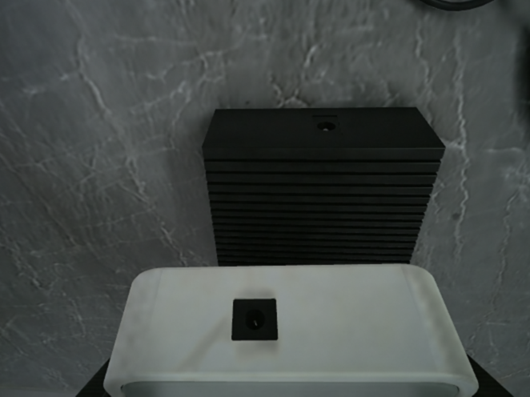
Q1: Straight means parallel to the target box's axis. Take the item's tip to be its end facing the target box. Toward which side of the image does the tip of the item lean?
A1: Left
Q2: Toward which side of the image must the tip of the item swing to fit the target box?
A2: Right
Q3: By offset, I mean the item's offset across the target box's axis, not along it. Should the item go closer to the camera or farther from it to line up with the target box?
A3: Farther
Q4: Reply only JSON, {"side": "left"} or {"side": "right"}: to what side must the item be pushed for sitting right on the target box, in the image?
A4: {"side": "right"}
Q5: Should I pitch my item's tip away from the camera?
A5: Yes.
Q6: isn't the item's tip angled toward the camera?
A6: yes
